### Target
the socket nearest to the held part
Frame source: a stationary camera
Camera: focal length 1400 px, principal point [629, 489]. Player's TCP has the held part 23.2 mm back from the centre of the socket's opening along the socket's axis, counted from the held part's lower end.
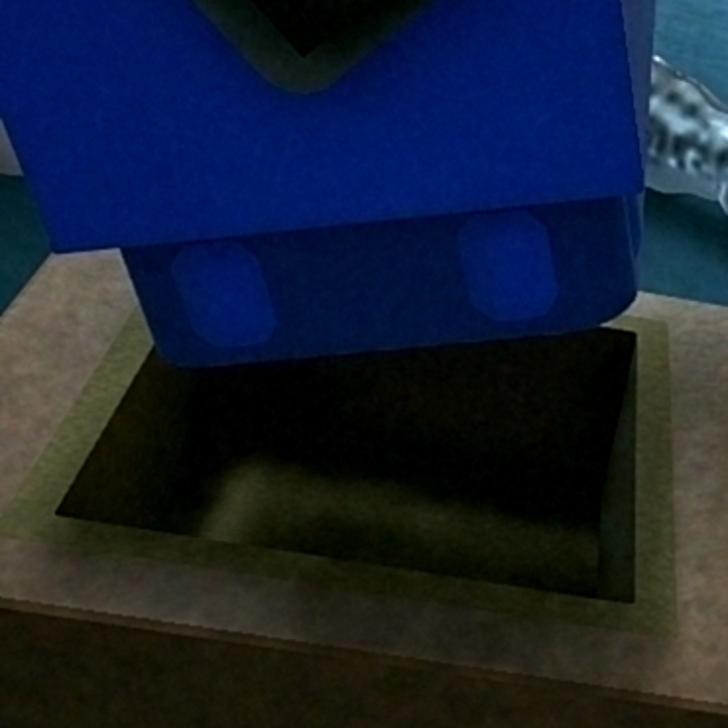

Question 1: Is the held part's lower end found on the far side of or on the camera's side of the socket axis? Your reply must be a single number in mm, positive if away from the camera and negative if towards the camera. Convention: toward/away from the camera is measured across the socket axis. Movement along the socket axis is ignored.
5.4

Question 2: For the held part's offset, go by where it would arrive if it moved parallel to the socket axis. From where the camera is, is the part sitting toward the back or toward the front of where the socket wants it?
back

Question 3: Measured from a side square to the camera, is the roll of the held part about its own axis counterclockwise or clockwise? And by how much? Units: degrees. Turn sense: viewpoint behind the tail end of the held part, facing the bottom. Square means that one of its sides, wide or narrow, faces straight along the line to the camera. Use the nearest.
Clockwise, 14.4°
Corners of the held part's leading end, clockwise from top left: [263, 172], [648, 130], [636, 328], [140, 375]
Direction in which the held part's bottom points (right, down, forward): [0.13, 0.80, 0.58]
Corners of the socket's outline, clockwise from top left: [205, 256], [637, 332], [634, 604], [52, 515]
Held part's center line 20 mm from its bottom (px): [388, 90]
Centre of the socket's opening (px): [392, 408]
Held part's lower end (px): [423, 239]

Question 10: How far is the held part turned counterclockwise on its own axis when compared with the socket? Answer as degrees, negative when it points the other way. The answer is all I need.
-1.5
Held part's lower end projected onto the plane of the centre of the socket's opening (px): [405, 389]
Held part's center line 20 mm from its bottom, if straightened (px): [440, 90]
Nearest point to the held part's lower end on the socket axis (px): [409, 256]

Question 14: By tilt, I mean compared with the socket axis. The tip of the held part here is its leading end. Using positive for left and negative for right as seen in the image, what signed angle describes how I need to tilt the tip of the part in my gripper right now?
18.2°

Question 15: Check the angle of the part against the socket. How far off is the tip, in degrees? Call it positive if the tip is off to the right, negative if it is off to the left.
+18.2°
